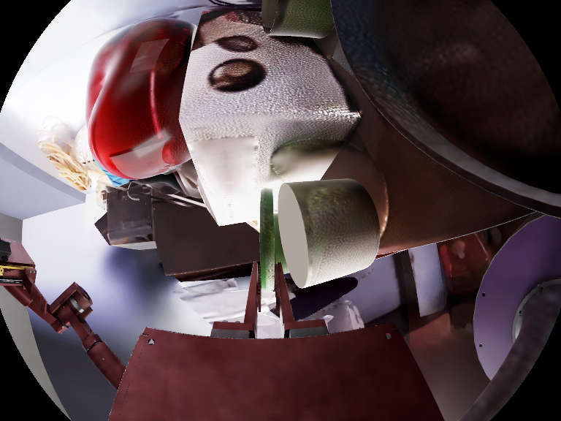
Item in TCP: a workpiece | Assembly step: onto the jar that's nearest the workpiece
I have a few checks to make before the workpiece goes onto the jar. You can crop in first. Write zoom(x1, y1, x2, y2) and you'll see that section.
zoom(230, 150, 410, 330)
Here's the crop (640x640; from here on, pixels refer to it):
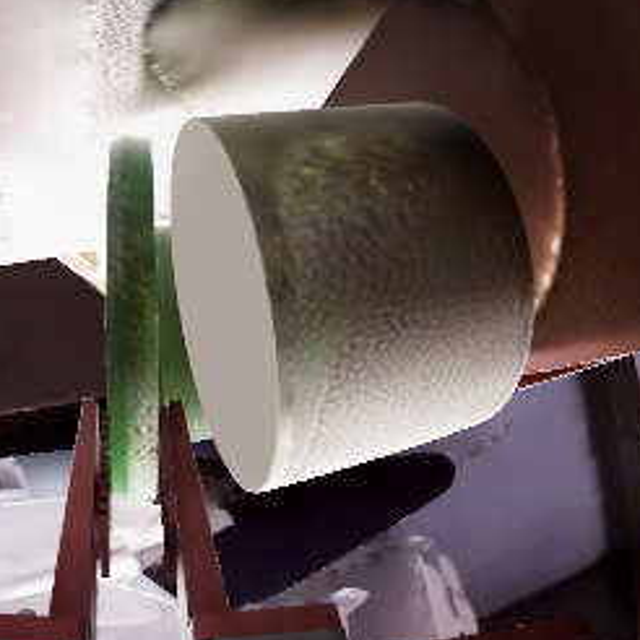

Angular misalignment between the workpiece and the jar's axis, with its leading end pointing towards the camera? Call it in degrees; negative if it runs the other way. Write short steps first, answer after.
If it were straight, the workpiece would be seen about 82° from end-on
It's seen about 89° from end-on
Its tail end leans 89 - 82 = 7° farther from the camera, so its leading end points closer to the camera
Answer: 7

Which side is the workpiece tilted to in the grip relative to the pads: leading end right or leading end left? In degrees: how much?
90° right

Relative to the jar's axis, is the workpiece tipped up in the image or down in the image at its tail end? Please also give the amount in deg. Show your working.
Leading end at (151, 319)
10 mm back along its center line: (121, 319)
If it were straight, that would be at (121, 323)
The difference has a component of 4.6 px up in the image
At about 3.02 px/mm, that's 4.6 / 3.02 = 1.5 mm
Its tail end leans asin(1.5 / 10) = 9° that way, so its leading end points down in the image
Answer: 9° up

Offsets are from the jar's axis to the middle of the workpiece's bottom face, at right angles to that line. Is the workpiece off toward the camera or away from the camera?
away from the camera

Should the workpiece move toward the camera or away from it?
toward
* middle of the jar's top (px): (212, 307)
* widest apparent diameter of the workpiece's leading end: 362 px
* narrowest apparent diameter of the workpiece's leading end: 11 px
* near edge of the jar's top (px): (269, 297)
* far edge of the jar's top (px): (179, 313)
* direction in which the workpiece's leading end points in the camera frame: [1.00, -0.01, 0.07]
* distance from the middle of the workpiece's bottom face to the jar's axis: 29.6 mm
